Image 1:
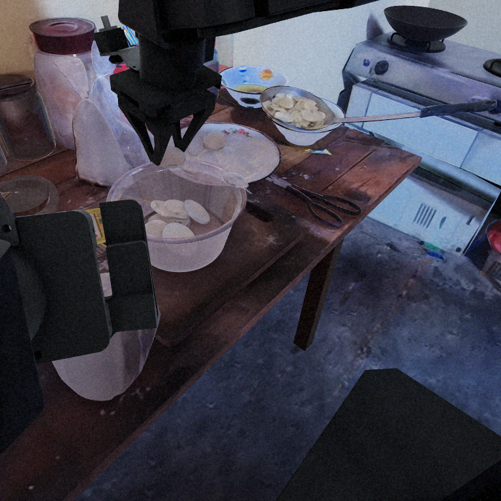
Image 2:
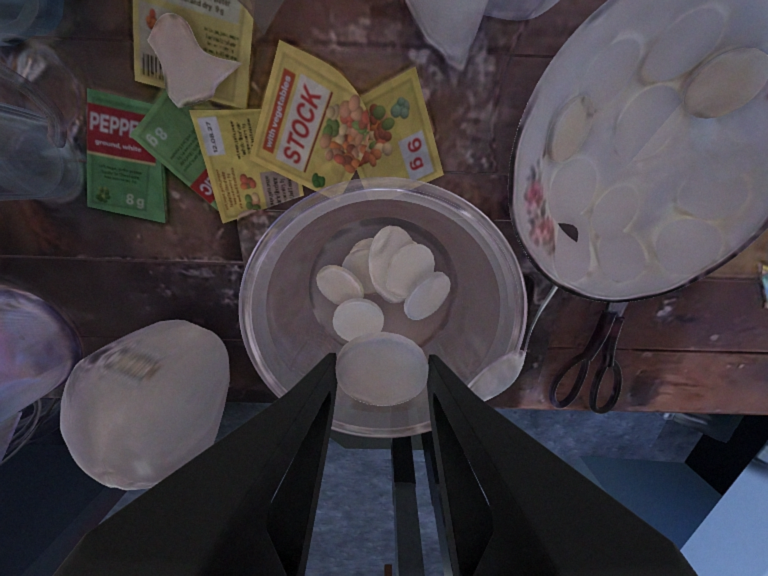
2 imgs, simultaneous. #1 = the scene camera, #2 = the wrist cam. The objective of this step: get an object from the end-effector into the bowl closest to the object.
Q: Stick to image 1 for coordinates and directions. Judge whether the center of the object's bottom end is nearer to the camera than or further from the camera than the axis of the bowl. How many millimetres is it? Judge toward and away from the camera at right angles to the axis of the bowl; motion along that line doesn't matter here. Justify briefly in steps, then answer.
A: Image 1: leading end at (168, 158), bowl at (178, 194)
Image 2: leading end at (382, 366), bowl at (383, 331)
Let g be the gap along the axis, d the offset away from image 1's camera, and s the offset to the right in image 1
s ≈ -7.3 mm
In image 1 it looks 44.4 mm out along the axis: 0.81 g + 0.59 d + 0.01 s = 44.4
In image 2 it looks 15.1 mm out along the axis: 0.49 g - 0.65 d + 0.58 s = 15.1
Solving: g = 49.4 mm, d = 7.5 mm
=> further, 7.5 mm

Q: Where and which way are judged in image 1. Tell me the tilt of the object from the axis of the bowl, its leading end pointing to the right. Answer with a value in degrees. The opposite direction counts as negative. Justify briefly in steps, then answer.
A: Leading end at (168, 158)
10 mm back along its center line: (169, 151)
If it were straight, that would be at (168, 151)
The difference has a component of 1.2 px to the right
At about 0.84 px/mm, that's 1.2 / 0.84 = 1.4 mm
Its back end leans asin(1.4 / 10) = 8° that way, so its leading end points to the left
=> -8

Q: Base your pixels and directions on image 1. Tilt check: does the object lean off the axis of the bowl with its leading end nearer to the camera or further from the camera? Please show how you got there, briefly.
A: If it were straight, the object would be seen about 59° from end-on
It's seen about 51° from end-on
Its back end leans 59 - 51 = 8° nearer to the camera, so its leading end points further from the camera
=> further
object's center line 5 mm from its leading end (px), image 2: (382, 376)
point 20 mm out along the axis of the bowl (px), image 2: (383, 349)
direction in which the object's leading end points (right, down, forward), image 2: [-0.02, -0.51, 0.86]
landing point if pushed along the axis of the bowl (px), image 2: (382, 316)
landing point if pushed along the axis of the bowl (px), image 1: (172, 191)

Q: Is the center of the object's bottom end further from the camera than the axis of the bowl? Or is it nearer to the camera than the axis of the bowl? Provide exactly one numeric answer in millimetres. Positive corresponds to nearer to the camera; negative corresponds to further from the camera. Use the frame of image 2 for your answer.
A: 10.3

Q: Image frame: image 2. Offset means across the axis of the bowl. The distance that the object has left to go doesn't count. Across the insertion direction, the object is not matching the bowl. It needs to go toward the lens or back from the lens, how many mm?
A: Back from the lens, 10.3 mm.

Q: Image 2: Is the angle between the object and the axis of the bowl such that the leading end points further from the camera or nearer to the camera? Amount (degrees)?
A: nearer, 11°

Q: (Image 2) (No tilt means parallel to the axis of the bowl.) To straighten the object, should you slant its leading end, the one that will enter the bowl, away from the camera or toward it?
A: away
